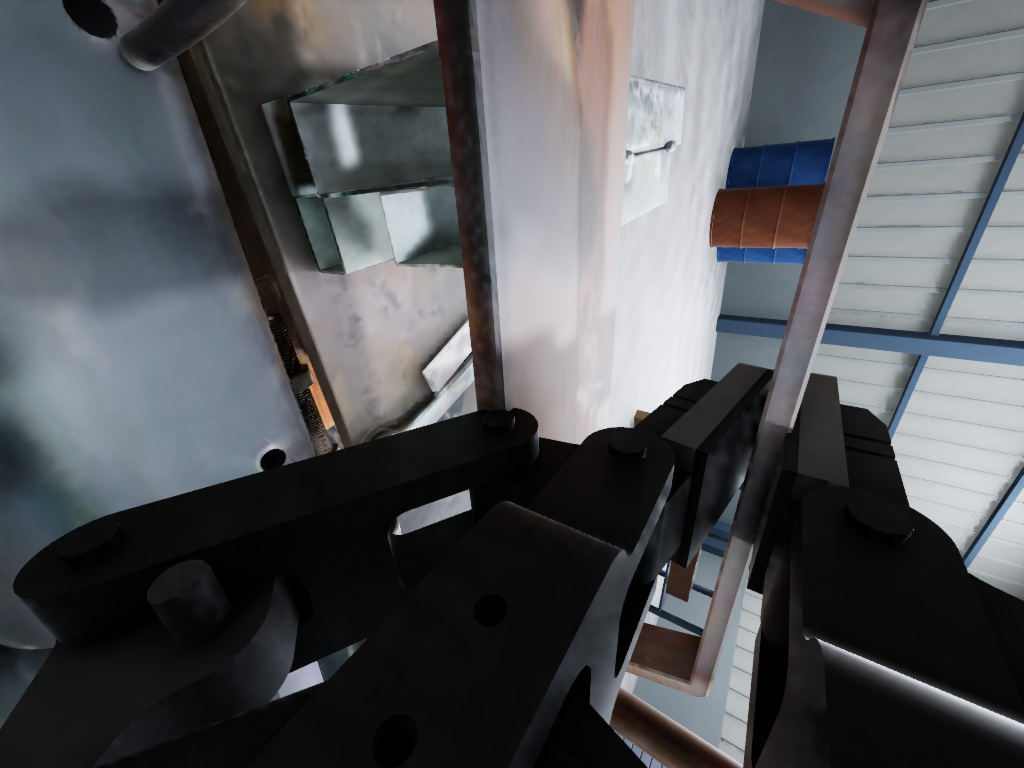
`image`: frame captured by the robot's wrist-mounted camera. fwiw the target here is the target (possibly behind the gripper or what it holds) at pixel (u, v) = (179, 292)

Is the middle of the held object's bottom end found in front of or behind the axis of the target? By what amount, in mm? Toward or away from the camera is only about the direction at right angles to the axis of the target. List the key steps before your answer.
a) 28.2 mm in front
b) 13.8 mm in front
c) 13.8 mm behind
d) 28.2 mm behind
Leading end at (223, 312), target at (179, 292)
Gap along the axis ≈ 10.4 mm
Pushed straight on, it lands at (213, 310)
Its miss has a component of 36.2 px away from the viewer
Scale that way ≈ 2.63 px/mm
Offset = 36.2 / 2.63 = 13.8 mm
So: c
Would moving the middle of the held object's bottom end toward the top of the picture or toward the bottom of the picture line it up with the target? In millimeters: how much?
up, 5.1 mm
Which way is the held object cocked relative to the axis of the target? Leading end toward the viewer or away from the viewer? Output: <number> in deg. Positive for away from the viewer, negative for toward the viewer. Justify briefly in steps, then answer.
Leading end at (223, 312)
50 mm back along its center line: (279, 326)
If it were straight, that would be at (281, 324)
The difference has a component of 1.4 px toward the viewer
At about 2.59 px/mm, that's 1.4 / 2.59 = 0.5 mm
Its back end leans asin(0.5 / 50) = 1° that way, so its leading end points away from the viewer
So: 1
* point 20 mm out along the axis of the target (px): (198, 295)
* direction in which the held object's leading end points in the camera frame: [-0.82, -0.21, 0.53]
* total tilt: 1 degree
